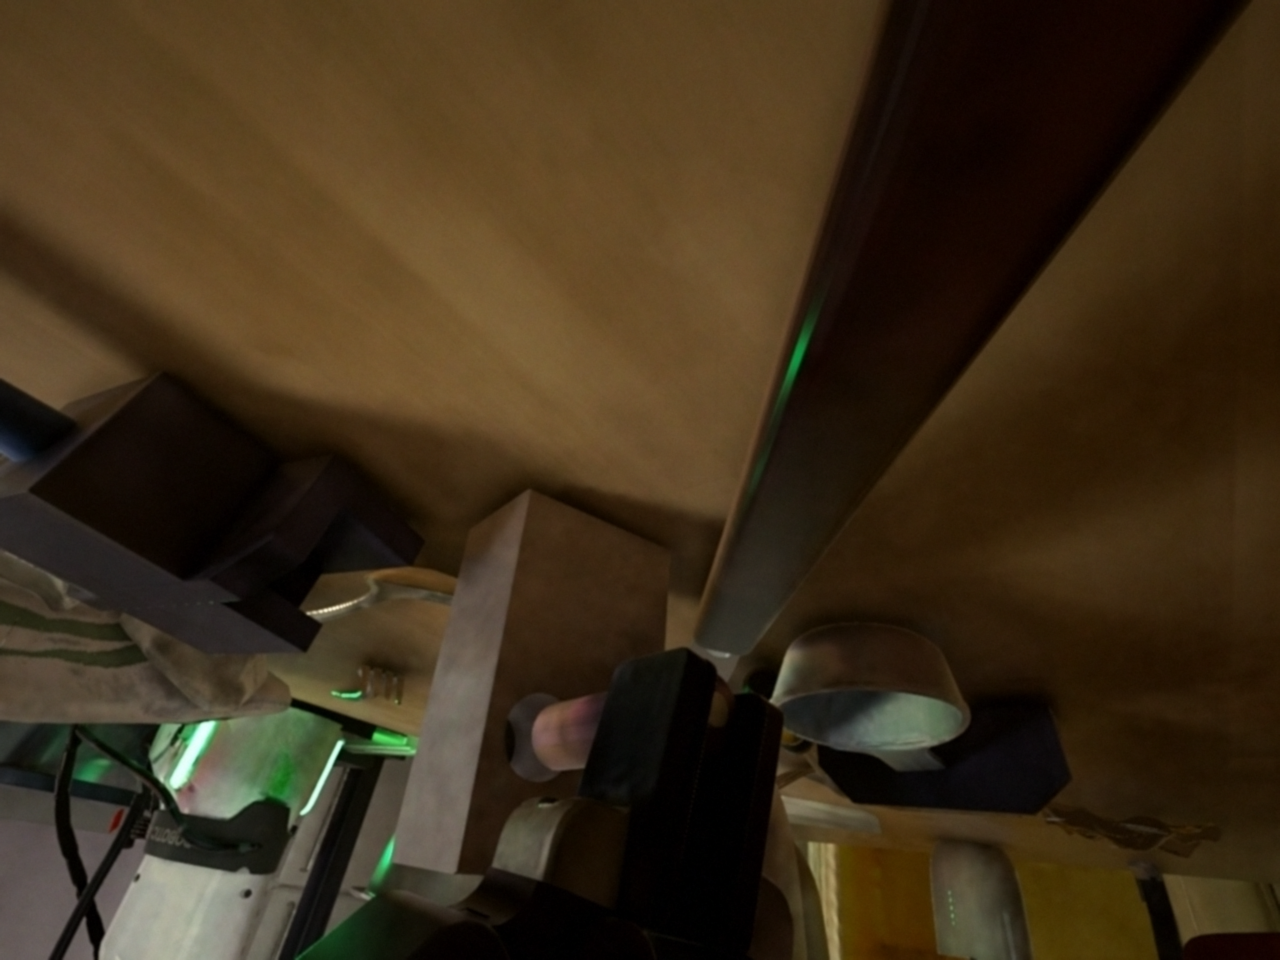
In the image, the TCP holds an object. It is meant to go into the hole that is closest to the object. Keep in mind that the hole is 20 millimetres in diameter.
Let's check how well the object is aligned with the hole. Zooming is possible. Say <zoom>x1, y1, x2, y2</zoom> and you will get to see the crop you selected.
<zoom>420, 650, 610, 840</zoom>
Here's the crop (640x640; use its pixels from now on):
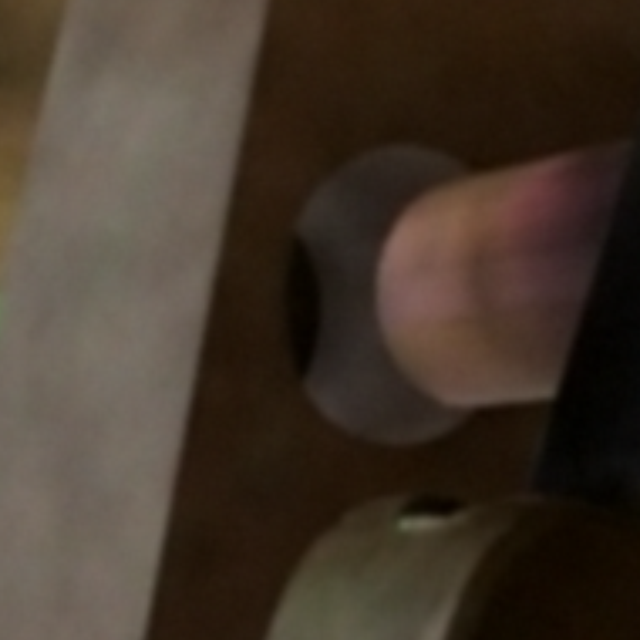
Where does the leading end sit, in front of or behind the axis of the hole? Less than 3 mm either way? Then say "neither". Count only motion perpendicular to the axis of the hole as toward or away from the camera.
neither
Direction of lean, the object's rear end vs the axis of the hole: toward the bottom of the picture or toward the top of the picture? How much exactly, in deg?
1° up
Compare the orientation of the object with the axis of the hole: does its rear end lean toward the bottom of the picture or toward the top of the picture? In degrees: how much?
1° up
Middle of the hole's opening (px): (405,290)
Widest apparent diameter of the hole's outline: 300 px
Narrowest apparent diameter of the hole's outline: 239 px
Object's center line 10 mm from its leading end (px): (546,276)
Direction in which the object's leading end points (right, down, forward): [-0.64, 0.38, 0.67]
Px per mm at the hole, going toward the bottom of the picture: 14.9
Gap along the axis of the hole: 11 mm
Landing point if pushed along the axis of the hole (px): (378,302)
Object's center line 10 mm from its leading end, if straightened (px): (547,279)
